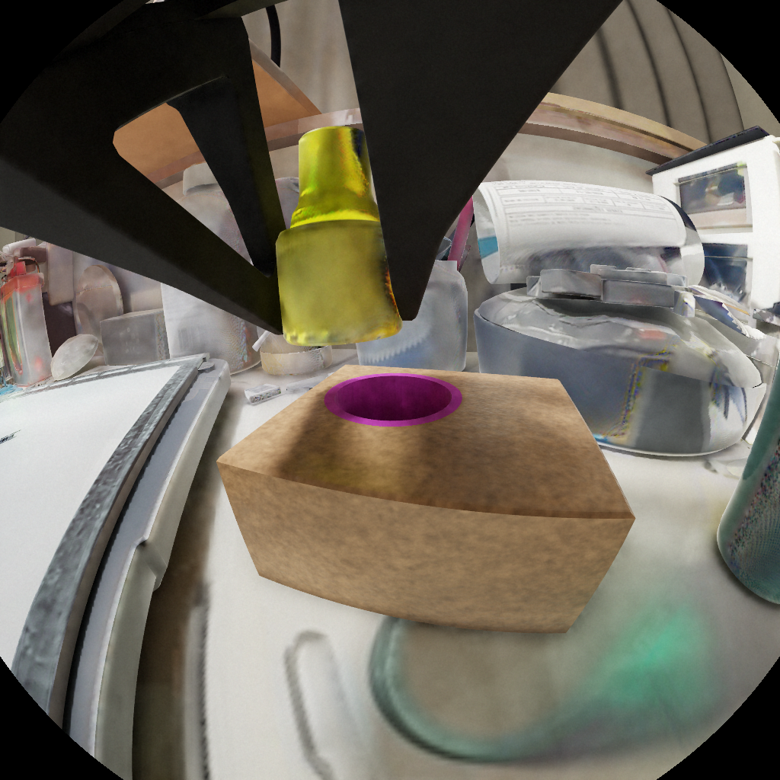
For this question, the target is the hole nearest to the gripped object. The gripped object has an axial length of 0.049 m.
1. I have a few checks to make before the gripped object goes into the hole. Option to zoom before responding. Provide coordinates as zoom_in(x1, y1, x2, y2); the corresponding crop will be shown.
zoom_in(110, 10, 560, 460)
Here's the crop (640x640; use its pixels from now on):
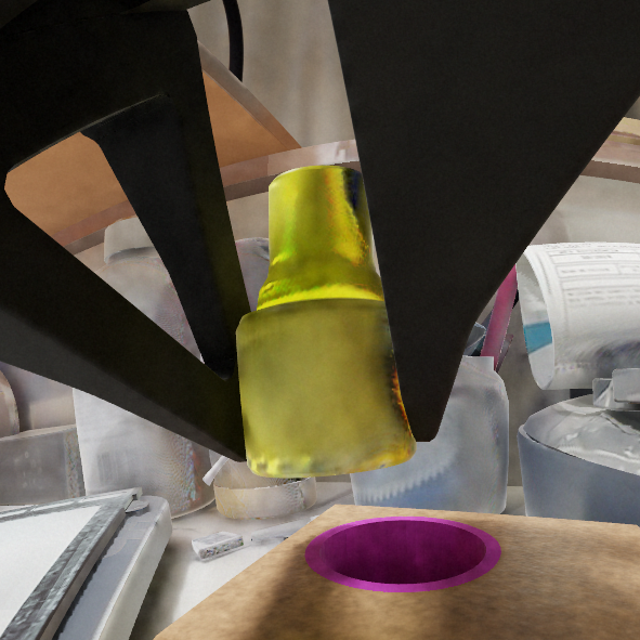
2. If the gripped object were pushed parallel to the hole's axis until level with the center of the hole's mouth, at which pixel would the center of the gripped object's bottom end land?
(337,547)
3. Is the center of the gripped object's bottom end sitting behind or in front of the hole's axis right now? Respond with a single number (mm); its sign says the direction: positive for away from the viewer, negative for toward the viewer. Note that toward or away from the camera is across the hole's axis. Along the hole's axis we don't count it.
1.3
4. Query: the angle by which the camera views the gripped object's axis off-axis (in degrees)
81
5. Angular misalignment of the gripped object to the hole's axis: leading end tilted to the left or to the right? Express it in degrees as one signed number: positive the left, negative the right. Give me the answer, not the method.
-1
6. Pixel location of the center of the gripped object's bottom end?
(331,461)
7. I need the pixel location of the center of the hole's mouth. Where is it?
(401,546)
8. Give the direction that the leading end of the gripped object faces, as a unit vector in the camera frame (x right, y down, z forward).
[0.04, 0.94, 0.34]
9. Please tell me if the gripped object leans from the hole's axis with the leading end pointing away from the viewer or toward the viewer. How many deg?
1° toward
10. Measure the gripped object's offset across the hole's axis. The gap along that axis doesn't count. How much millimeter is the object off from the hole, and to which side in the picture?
11.3 mm to the left
